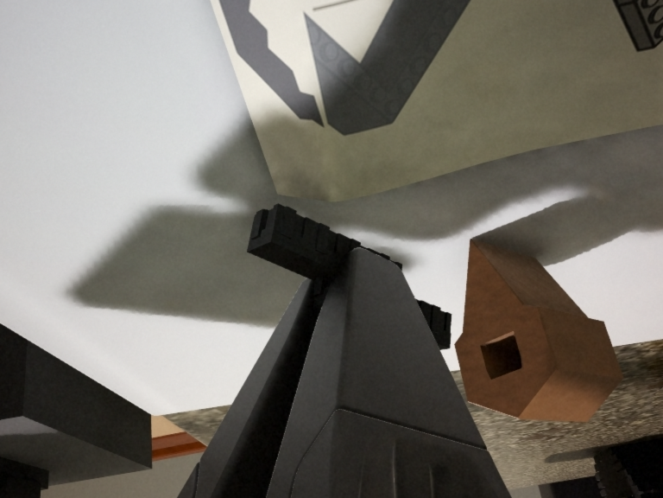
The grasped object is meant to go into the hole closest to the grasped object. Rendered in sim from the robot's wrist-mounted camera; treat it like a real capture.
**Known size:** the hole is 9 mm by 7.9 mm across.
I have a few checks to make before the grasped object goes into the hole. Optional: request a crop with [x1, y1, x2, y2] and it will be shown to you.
[360, 230, 560, 430]
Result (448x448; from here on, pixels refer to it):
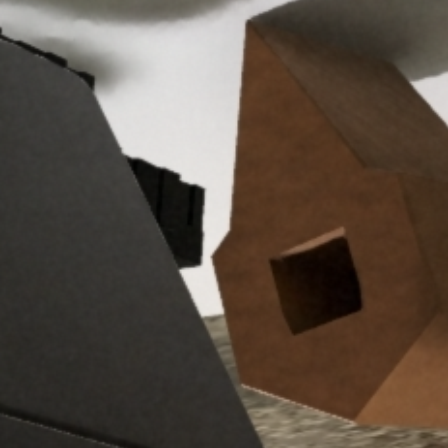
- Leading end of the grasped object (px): (176, 233)
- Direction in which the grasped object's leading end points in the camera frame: [0.77, 0.36, 0.53]
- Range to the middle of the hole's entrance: 14.4 cm
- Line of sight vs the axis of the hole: 36 degrees
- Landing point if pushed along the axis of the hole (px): (324, 256)
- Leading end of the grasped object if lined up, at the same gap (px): (166, 262)
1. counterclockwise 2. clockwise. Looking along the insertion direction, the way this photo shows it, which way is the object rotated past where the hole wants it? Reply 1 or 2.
2
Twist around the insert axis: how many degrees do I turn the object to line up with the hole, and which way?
13°, counterclockwise
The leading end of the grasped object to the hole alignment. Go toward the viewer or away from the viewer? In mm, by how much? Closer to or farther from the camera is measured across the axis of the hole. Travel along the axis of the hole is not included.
1 mm away
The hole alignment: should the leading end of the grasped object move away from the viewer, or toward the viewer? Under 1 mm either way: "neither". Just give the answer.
neither
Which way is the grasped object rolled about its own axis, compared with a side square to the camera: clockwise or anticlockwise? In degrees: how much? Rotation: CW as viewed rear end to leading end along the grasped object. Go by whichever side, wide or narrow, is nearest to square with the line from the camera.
25 degrees anticlockwise
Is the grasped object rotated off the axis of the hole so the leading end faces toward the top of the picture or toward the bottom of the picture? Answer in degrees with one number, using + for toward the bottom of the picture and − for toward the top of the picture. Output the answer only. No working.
11
